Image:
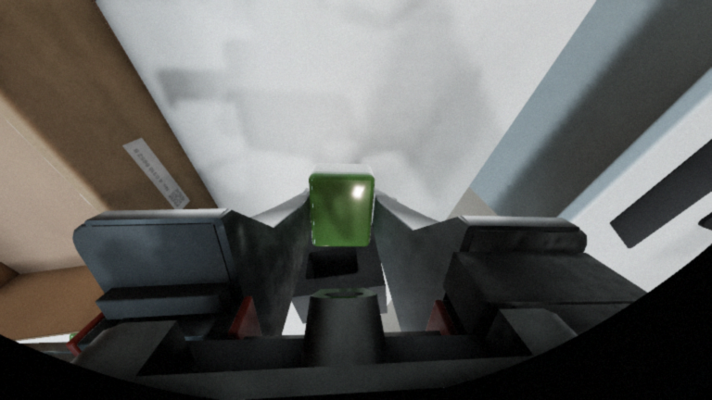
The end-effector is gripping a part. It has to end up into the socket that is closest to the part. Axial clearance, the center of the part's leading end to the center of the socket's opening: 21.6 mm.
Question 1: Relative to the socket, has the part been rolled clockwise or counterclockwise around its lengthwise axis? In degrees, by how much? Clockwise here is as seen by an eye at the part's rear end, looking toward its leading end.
1° clockwise

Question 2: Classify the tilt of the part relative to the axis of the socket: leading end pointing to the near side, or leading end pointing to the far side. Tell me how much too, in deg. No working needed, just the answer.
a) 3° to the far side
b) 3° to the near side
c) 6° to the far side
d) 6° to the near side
d

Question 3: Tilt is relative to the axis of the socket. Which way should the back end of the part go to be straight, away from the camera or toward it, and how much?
Toward the camera, 6 degrees.

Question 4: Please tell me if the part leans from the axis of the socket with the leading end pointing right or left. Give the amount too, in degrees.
11° left

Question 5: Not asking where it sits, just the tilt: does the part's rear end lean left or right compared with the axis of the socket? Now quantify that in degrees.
11° right

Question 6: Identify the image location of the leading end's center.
[341, 237]

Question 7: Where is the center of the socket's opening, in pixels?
[332, 261]

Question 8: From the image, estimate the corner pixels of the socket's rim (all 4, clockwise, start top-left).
[309, 252], [355, 246], [358, 272], [304, 279]

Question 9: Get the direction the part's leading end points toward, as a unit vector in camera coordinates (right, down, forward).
[-0.04, 0.90, 0.43]

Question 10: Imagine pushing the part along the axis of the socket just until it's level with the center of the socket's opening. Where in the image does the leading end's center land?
[346, 260]
